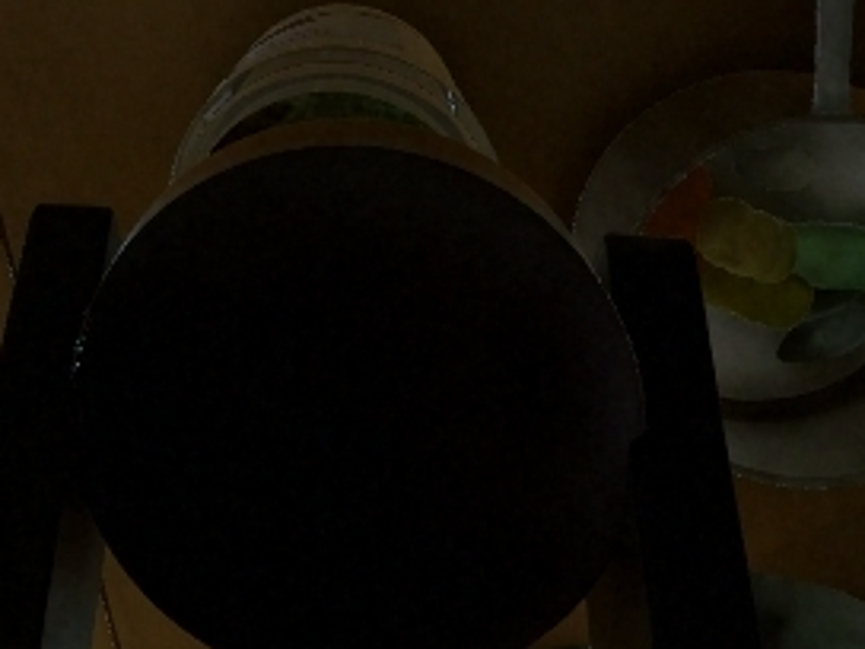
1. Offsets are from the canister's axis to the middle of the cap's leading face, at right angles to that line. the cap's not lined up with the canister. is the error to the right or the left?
to the right
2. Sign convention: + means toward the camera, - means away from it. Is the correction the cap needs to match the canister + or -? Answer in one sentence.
The correction is +.
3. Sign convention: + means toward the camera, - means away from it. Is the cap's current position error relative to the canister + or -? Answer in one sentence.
The error is -.
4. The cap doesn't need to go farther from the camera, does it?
No, it doesn't.
